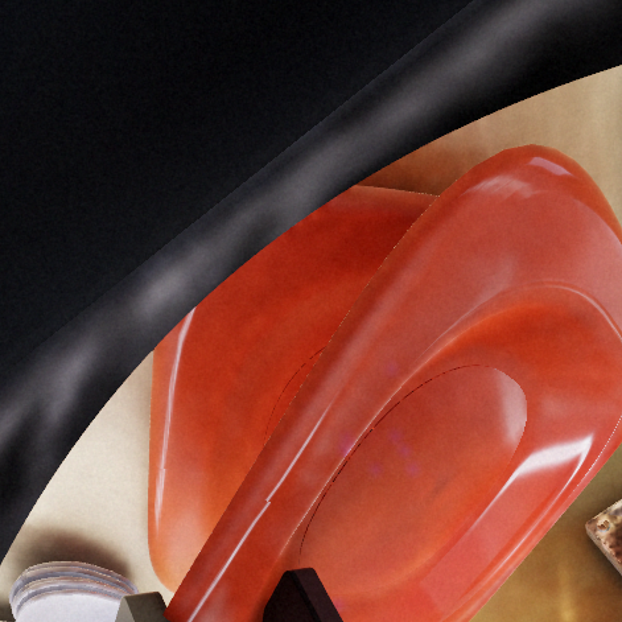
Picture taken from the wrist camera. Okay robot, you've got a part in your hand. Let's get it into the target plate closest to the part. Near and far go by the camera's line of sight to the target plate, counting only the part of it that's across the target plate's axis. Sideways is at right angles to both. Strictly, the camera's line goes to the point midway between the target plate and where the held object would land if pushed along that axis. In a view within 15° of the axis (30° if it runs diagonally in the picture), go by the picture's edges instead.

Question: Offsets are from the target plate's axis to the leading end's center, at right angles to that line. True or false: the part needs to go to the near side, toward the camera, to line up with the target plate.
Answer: False
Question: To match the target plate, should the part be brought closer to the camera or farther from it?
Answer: Farther
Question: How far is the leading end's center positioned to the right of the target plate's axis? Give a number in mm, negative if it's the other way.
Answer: 0.0
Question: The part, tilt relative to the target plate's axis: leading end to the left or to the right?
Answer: Left
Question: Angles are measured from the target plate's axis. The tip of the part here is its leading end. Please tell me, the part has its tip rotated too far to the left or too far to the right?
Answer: Too far to the left.
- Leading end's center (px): [419, 490]
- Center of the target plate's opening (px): [391, 448]
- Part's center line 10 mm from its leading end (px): [443, 513]
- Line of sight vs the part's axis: 63 deg
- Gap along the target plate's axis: 34.6 mm
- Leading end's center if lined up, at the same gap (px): [440, 521]
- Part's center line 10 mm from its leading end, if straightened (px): [437, 516]
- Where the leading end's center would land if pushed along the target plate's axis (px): [368, 413]
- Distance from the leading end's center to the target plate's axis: 21.5 mm
